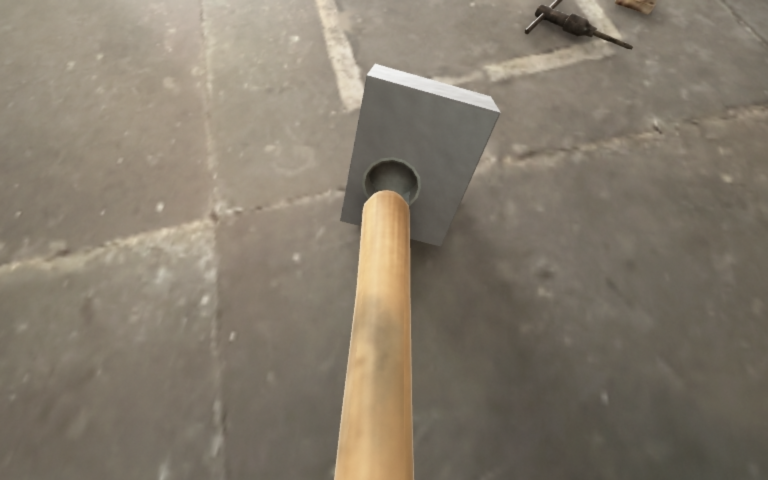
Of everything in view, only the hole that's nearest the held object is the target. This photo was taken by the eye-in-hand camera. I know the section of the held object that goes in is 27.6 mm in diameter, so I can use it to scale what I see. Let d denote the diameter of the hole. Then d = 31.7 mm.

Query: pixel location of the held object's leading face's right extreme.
(404,206)

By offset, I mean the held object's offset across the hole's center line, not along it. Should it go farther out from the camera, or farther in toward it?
Farther in toward the camera, 11.2 mm.

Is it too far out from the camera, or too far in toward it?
Too far out from the camera, 11.2 mm.

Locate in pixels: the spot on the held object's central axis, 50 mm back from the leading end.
(386,269)

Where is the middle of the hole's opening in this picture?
(391,185)

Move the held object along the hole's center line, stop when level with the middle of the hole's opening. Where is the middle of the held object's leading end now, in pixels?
(386,200)

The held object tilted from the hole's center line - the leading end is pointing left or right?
Left

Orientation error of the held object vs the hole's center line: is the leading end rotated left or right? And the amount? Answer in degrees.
Left, 8°

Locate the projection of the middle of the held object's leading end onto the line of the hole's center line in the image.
(390,188)

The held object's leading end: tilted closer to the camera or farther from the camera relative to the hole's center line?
Closer

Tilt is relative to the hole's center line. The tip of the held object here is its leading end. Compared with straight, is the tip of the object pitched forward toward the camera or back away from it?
The tip is pitched forward toward the camera.

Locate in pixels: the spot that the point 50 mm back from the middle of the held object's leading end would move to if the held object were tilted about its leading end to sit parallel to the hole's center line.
(375,256)

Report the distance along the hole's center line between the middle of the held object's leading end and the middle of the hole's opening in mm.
3.8 mm

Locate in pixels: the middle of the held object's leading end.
(386,204)

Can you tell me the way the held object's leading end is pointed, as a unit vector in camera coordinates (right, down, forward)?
[0.00, -0.74, 0.67]

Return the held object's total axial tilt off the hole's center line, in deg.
12°
